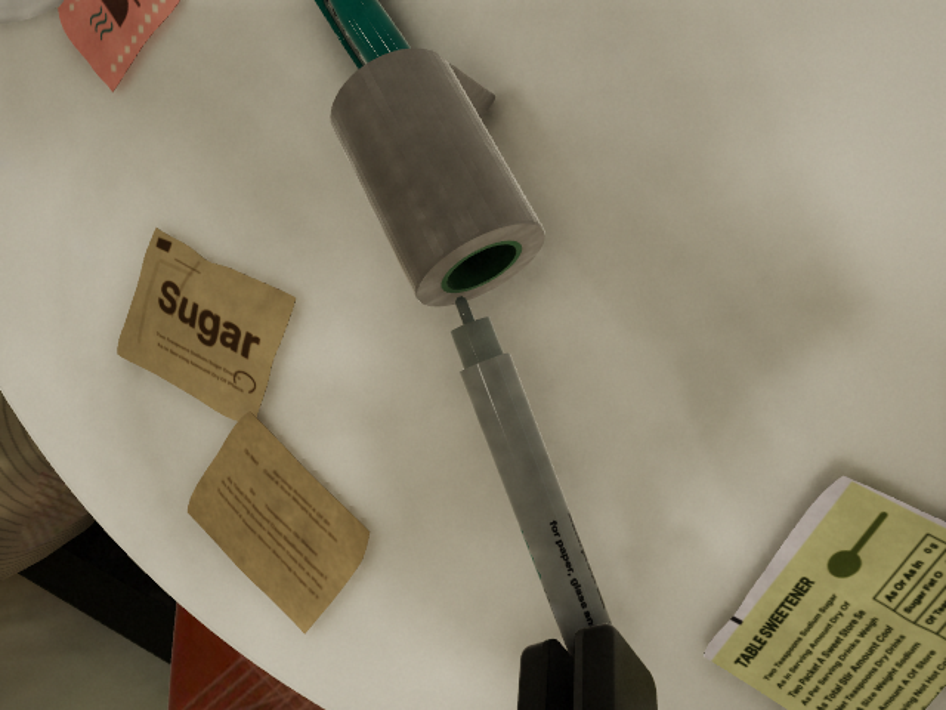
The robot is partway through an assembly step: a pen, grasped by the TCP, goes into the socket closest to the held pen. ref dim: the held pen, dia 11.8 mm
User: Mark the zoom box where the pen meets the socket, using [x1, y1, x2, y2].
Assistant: [270, 130, 630, 490]
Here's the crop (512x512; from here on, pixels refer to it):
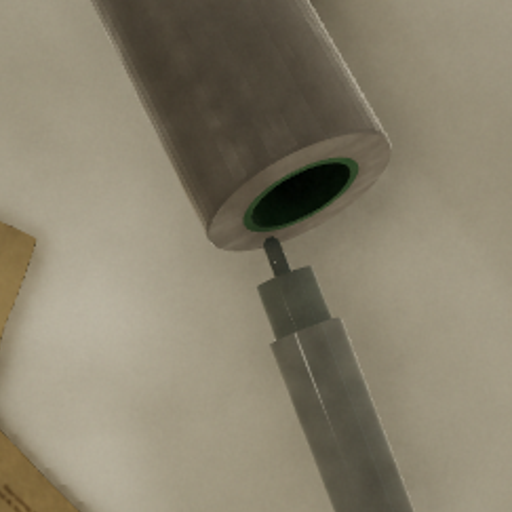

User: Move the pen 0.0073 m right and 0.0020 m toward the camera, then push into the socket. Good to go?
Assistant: Not yet. Tilt the pen's rear end 6.6 degrees right and 11.3 degrees toward the camera, pivoting on its leading end. Then make that move, and slide it straight in.

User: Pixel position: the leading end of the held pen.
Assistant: (268, 237)

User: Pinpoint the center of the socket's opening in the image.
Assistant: (301, 196)

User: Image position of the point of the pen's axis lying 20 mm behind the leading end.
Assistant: (315, 359)

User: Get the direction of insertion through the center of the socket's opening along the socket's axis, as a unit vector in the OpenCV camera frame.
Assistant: [-0.44, -0.86, 0.27]

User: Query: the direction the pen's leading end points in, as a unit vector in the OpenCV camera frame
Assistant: [-0.36, -0.93, 0.07]

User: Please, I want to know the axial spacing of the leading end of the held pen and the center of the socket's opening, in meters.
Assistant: 0.0026 m

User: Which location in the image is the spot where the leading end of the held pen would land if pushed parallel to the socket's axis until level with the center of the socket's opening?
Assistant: (261, 222)
